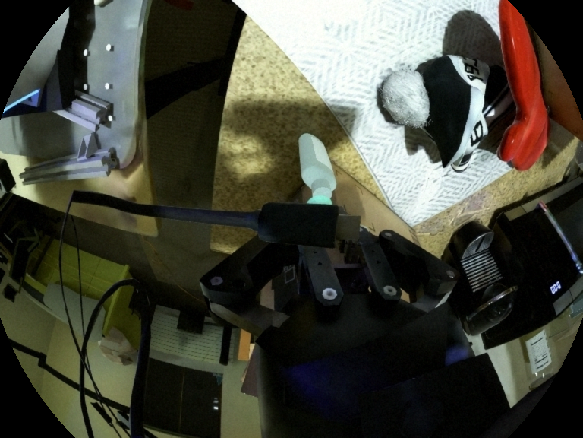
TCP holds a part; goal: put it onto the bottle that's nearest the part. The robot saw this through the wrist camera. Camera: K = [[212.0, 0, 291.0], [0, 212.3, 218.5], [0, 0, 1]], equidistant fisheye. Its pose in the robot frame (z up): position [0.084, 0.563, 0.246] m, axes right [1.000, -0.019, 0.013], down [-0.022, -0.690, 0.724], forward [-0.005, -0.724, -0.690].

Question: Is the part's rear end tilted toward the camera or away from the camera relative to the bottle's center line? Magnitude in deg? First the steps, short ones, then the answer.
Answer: Leading end at (319, 205)
10 mm back along its center line: (320, 213)
If it were straight, that would be at (320, 213)
The difference has a component of 0.1 px away from the camera
At about 0.86 px/mm, that's 0.1 / 0.86 = 0.1 mm
Its rear end leans asin(0.1 / 10) = 1° that way, so its leading end points toward the camera
Answer: Away, 1°

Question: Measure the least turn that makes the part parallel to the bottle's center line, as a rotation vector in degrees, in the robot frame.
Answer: [-1, 0, 0]

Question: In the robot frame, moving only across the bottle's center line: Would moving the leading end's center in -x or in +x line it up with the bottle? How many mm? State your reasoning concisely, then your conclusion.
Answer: Move right ≈ 4.3 mm, along [0.98, 0.20, 0.00]
Move away from the camera ≈ 0.1 mm, along [0.20, -0.98, 0.00]
x: 4.3 × 0.98 + 0.1 × 0.2 = 4.2 mm
Answer: +x, 4.2 mm

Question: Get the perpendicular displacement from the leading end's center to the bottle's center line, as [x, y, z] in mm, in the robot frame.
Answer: [4.2, 0.8, 0.0]

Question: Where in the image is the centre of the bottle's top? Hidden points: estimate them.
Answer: (322, 195)

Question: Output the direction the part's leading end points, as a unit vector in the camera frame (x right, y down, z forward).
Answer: [-0.02, -0.73, 0.68]

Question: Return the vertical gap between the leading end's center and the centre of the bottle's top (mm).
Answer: 12.7 mm

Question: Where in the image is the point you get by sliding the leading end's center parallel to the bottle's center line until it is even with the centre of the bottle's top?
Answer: (317, 195)
